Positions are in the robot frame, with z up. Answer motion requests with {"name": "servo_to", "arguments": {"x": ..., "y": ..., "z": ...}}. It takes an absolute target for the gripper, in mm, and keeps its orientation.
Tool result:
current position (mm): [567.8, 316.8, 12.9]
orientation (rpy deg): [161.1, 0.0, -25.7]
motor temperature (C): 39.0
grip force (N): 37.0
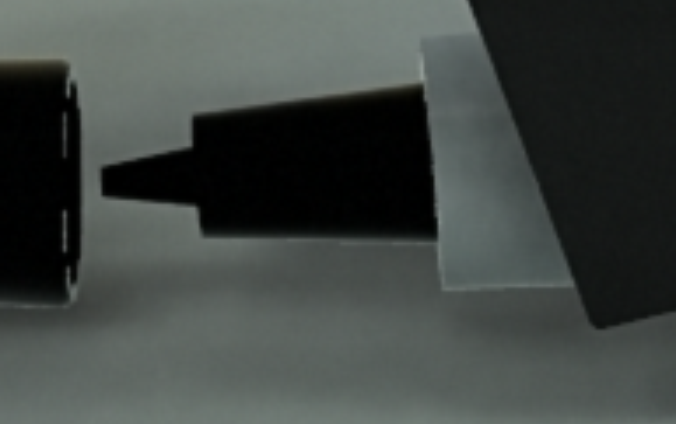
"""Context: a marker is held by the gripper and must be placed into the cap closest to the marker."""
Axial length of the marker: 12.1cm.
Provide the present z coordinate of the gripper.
12.9
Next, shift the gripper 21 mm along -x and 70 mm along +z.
{"name": "servo_to", "arguments": {"x": 546.8, "y": 316.8, "z": 82.9}}
